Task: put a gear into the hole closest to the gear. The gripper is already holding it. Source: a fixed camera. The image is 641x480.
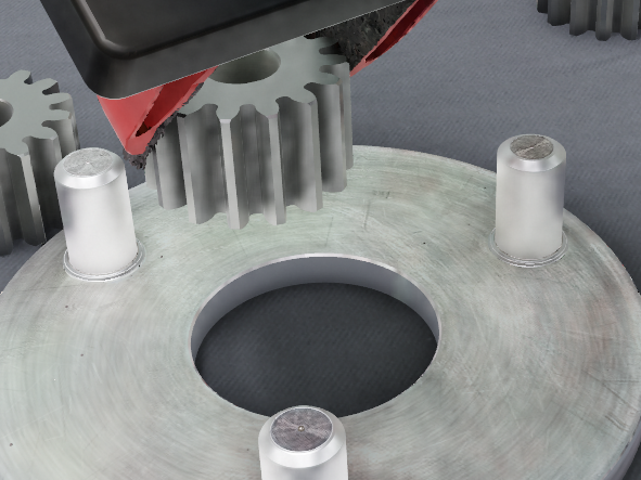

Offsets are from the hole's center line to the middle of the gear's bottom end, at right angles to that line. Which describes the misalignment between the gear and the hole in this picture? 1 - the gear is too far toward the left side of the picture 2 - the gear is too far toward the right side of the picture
1

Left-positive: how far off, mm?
10.6 mm

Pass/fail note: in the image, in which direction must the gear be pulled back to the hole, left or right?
Right

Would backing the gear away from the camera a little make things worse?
Yes

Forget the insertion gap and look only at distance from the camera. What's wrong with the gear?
Too far from the camera.
